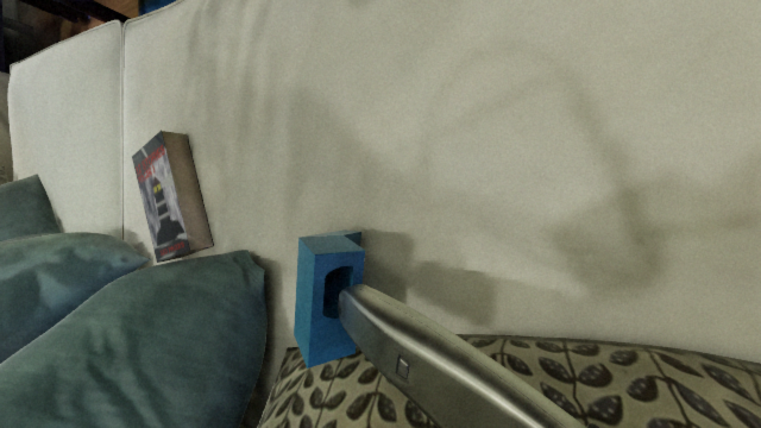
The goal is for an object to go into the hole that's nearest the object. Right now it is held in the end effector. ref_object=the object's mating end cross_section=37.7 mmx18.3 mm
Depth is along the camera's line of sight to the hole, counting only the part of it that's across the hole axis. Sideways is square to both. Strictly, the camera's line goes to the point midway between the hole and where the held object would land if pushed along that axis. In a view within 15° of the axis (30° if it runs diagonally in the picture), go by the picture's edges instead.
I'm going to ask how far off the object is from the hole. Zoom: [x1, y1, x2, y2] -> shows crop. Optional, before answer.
[260, 178, 510, 428]
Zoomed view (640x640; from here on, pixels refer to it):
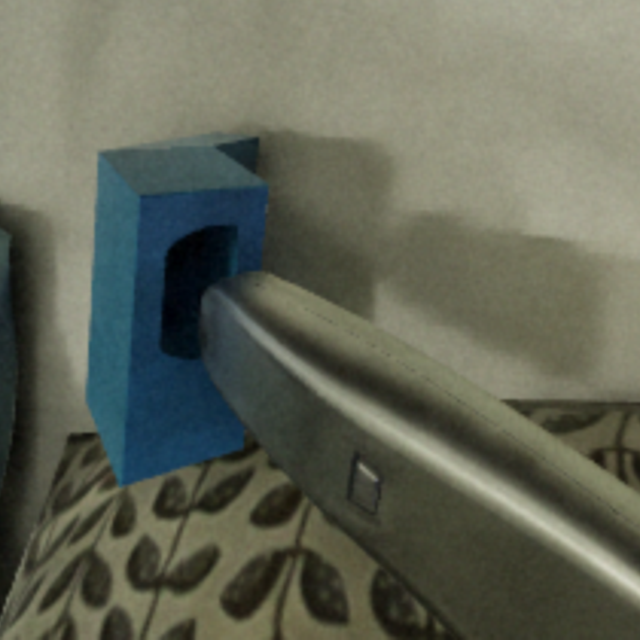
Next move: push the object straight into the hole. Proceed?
No. Tilt the object's tail end 7 deg to the left and 10 deg nearer to the camera, pivoting on its leading end. Shift the object 5 mm nearer to the camera. Then slide it straight in.
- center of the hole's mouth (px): (199, 294)
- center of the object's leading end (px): (212, 308)
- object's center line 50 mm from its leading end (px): (330, 411)
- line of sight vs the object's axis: 48 deg
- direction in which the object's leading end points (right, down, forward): [-0.66, -0.26, 0.70]
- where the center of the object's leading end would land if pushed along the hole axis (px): (209, 304)
